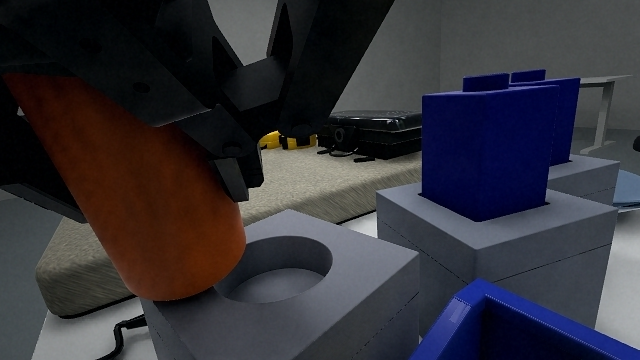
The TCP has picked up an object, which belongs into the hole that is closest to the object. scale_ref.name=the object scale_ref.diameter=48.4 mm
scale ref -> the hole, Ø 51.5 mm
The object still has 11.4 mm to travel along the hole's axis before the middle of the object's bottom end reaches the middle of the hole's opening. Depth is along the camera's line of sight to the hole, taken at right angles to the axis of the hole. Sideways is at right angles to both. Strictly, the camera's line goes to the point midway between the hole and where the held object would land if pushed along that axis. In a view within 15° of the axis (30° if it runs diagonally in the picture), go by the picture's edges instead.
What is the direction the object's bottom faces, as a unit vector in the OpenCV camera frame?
[0.04, 0.84, 0.54]

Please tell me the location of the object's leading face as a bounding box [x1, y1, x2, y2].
[123, 214, 246, 302]

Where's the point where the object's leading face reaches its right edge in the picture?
(245, 235)

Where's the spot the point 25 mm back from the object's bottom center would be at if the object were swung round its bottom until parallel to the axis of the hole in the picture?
(174, 195)

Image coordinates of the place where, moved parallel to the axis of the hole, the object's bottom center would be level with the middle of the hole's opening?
(193, 275)

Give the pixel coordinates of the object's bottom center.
(188, 251)

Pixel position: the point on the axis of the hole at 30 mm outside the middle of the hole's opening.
(263, 199)

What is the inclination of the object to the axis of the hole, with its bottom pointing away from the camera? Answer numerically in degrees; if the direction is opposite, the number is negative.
16

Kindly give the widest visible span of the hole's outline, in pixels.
123

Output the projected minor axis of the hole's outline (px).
63

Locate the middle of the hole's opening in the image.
(273, 262)

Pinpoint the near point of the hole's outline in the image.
(288, 297)
